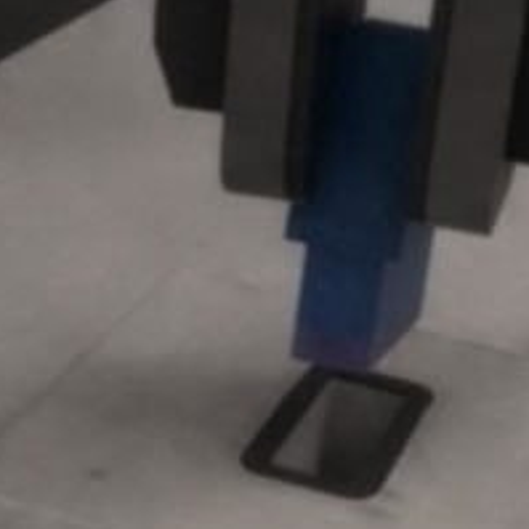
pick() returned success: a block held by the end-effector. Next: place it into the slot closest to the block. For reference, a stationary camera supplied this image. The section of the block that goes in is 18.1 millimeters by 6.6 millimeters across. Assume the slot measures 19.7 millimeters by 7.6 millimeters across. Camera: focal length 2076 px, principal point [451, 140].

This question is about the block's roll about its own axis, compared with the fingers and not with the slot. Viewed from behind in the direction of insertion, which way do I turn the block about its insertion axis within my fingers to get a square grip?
Anticlockwise

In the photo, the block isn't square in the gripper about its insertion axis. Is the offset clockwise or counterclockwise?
Clockwise

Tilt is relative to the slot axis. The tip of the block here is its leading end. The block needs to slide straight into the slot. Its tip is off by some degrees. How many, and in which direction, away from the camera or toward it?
6 degrees, toward the camera.
